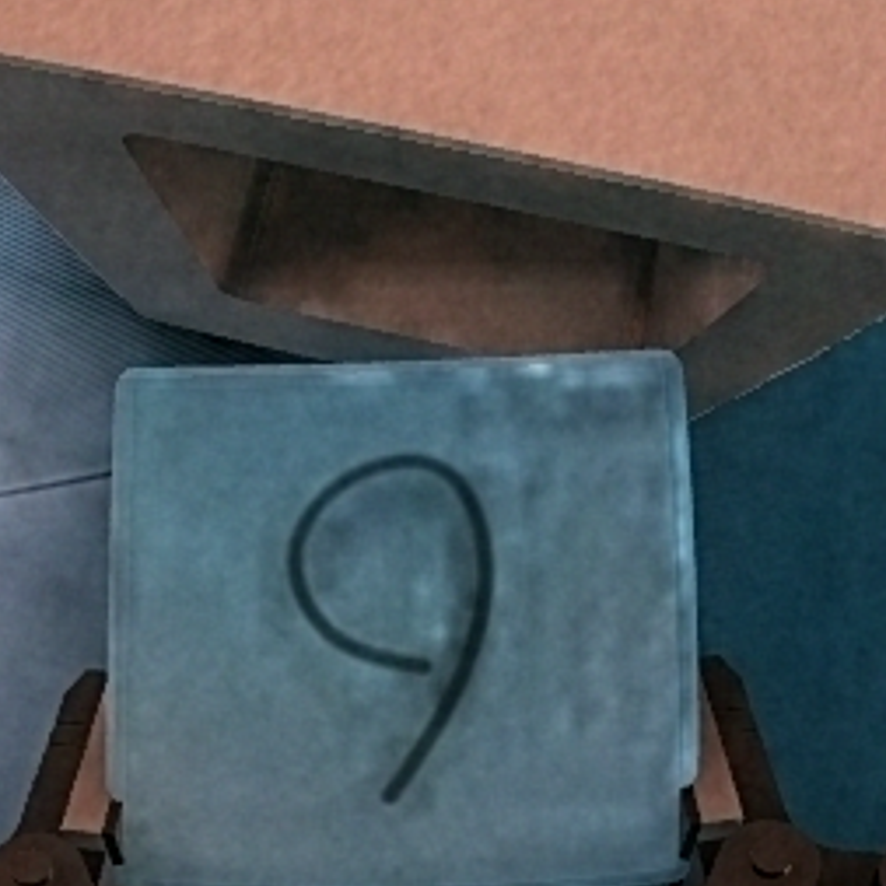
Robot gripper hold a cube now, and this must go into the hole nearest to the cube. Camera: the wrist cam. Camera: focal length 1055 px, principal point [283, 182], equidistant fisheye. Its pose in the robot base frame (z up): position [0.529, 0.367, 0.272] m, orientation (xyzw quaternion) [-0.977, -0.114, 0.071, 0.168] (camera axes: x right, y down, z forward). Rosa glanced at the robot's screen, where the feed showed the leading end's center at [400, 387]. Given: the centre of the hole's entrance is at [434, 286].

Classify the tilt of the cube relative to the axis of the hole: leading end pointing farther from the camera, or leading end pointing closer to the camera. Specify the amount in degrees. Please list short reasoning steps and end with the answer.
If it were straight, the cube would be seen about 81° from end-on
It's seen about 85° from end-on
Its tail end leans 85 - 81 = 4° farther from the camera, so its leading end points closer to the camera
So: 4° closer
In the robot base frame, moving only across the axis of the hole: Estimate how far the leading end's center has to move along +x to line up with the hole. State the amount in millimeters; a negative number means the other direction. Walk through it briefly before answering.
Move right ≈ 1.5 mm, along [1.00, 0.00, -0.02]
Move farther from the camera ≈ -17.8 mm, along [-0.02, 0.00, -1.00]
x: 1.5 × 1.0 + -17.8 × -0.02 = 1.9 mm
So: 1.9
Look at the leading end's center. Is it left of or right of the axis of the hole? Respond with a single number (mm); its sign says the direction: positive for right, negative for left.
-1.5
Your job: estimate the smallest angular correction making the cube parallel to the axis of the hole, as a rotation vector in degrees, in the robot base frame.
[-4, 0, -15]
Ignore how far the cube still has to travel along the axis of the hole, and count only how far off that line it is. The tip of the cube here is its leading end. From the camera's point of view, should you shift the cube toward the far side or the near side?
The near side
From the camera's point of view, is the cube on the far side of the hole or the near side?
The far side
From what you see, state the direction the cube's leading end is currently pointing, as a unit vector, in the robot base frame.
[-0.25, 0.97, 0.06]
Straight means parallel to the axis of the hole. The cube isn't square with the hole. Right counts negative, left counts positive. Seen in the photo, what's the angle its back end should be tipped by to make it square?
15°
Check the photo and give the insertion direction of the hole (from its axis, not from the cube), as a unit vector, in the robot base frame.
[0.00, 1.00, 0.00]
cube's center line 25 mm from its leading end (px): [404, 553]
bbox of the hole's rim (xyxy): [113, 128, 783, 383]
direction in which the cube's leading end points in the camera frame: [-0.01, -0.96, 0.29]
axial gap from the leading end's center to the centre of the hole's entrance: 11.9 mm
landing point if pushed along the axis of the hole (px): [418, 312]
